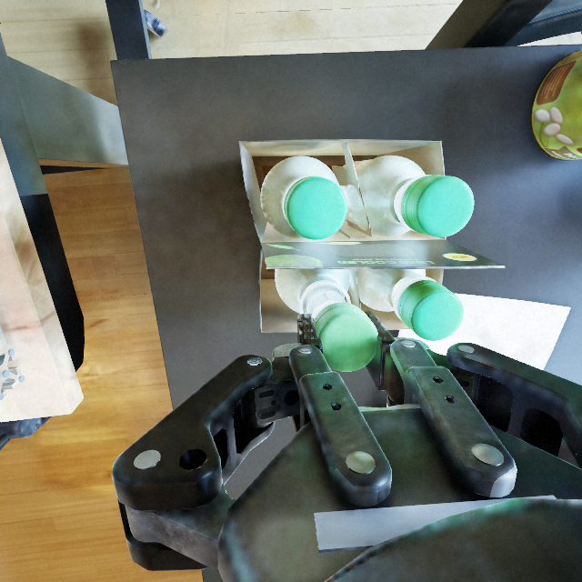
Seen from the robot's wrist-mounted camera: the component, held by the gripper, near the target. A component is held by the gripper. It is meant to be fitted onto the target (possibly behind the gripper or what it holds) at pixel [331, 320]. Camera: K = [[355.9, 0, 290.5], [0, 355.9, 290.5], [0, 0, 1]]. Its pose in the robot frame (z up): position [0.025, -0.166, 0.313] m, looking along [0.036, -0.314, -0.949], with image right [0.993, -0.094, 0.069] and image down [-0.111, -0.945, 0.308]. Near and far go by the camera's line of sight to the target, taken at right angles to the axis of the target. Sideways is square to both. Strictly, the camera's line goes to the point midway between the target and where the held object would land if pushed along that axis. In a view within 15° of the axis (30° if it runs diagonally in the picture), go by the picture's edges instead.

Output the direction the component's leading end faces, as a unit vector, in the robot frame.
[0.00, -0.12, -0.99]

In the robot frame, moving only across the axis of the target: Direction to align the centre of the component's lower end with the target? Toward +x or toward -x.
-x

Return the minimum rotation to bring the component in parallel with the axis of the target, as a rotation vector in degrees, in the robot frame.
[7, 0, 0]

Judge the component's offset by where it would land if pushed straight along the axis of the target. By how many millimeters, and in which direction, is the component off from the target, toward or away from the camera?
3.2 mm away from the camera

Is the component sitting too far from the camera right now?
Yes

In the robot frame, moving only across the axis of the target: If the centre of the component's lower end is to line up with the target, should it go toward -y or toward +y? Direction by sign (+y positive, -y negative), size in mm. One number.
+2.5

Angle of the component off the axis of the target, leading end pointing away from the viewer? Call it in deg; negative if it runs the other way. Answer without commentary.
+7
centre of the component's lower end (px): (340, 330)
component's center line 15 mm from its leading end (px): (347, 341)
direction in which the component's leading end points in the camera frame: [-0.06, -0.19, 0.98]
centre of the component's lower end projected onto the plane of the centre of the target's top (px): (337, 324)
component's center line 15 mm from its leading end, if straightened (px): (347, 345)
